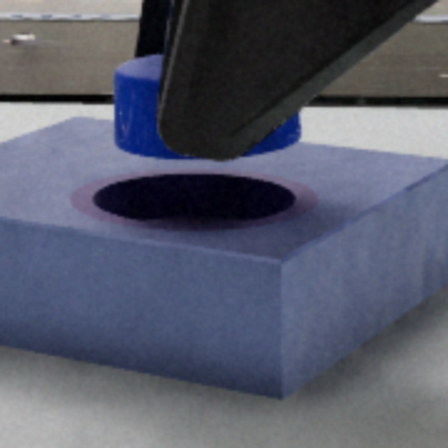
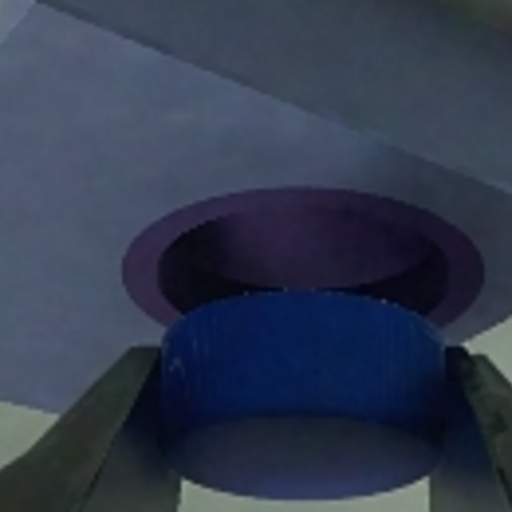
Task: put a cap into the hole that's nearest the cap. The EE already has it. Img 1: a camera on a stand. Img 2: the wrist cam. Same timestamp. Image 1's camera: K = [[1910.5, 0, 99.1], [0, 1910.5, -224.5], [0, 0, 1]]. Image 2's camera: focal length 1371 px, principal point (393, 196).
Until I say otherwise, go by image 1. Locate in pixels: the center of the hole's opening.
(194, 197)

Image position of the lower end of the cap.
(208, 139)

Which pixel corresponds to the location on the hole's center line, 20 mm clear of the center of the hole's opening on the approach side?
(192, 76)

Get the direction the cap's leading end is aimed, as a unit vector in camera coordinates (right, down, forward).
[0.05, 1.00, 0.02]

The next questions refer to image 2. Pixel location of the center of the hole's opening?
(304, 281)

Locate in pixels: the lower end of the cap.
(304, 350)

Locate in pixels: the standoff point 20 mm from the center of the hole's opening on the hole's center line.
(302, 450)

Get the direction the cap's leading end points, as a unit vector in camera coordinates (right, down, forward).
[-0.01, -0.87, 0.49]

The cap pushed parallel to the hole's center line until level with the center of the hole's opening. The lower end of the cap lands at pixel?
(305, 271)

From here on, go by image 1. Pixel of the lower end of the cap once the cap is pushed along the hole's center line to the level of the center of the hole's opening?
(208, 197)

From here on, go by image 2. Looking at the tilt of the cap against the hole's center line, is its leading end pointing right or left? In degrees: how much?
Right, 0.5°

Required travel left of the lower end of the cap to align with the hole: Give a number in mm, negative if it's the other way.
0.1

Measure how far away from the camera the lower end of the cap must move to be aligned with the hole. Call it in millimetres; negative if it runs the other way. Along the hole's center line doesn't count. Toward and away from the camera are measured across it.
2.4

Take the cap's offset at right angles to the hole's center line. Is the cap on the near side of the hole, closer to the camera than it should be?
Yes
